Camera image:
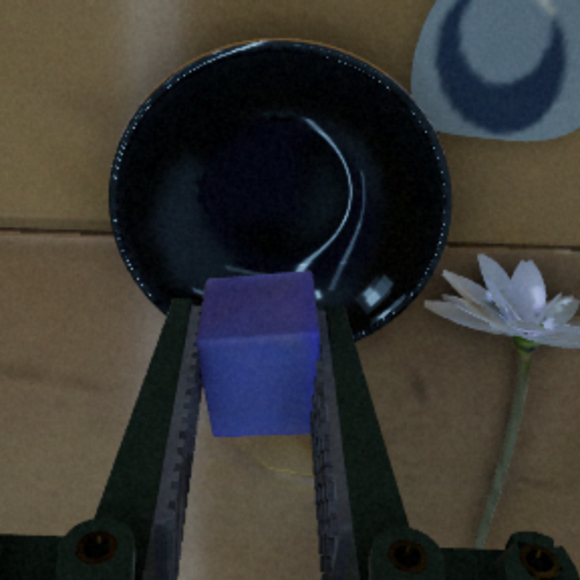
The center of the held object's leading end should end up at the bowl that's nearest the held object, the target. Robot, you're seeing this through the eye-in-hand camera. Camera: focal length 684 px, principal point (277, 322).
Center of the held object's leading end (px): (261, 320)
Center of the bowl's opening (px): (281, 221)
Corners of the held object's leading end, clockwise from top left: (205, 273), (312, 269), (313, 363), (215, 367)
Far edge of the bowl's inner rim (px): (285, 353)
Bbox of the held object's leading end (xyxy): [205, 269, 313, 367]
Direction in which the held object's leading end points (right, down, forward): [-0.01, -0.54, 0.84]
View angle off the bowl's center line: 25 degrees
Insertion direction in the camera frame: [-0.02, -0.54, 0.84]
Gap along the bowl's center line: 29.4 mm
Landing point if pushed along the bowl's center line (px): (261, 268)

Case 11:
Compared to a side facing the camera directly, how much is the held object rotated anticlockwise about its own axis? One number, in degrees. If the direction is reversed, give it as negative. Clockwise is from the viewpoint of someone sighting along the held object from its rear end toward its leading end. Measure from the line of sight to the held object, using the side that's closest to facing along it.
4

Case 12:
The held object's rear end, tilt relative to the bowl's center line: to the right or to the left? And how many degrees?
1 degree left

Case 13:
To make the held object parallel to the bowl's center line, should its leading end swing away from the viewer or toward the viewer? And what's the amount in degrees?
0 degrees

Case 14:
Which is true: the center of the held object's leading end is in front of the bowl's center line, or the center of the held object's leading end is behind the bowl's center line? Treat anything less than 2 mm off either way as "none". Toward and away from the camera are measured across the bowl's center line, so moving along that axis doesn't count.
Behind

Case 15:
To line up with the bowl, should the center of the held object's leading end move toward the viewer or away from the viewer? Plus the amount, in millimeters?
15.4 mm toward

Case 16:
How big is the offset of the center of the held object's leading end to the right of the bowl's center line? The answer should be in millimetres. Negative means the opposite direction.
-6.6
